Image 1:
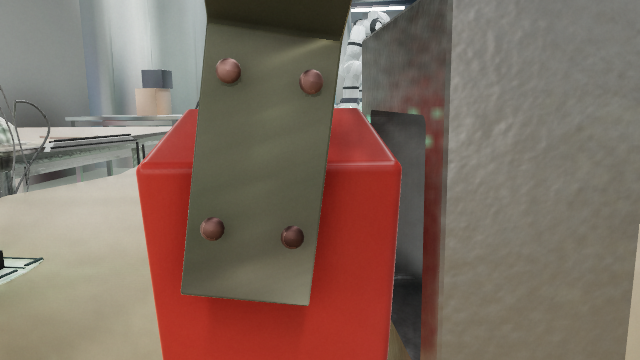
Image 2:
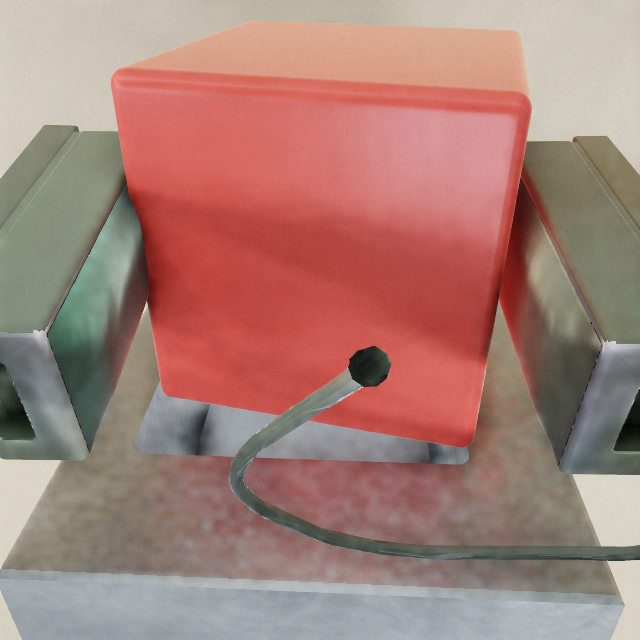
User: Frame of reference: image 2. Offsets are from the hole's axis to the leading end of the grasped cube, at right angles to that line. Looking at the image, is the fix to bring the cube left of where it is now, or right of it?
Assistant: The fix is to bring it left.
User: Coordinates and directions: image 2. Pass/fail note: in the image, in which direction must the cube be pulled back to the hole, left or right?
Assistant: Left
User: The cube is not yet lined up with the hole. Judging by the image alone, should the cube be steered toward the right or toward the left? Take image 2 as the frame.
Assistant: Toward the left
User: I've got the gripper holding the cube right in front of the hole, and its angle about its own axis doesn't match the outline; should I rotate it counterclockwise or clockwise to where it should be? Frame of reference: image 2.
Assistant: Rotate it 11° counterclockwise.
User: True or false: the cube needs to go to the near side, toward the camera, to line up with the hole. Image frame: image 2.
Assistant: True
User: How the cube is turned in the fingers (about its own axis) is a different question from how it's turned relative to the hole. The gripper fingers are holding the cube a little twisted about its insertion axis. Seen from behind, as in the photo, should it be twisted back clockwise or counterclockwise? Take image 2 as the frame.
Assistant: Counterclockwise
